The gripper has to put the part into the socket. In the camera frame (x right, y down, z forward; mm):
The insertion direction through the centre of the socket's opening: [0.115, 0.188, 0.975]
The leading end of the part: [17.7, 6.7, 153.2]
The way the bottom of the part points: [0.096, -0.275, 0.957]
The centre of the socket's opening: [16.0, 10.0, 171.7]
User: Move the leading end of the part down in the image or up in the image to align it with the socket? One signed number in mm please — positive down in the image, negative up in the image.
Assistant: 0

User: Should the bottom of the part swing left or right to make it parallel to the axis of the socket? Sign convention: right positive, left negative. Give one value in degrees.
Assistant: 0

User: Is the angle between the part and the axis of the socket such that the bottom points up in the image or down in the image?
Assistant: up

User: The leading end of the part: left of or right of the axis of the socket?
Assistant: right
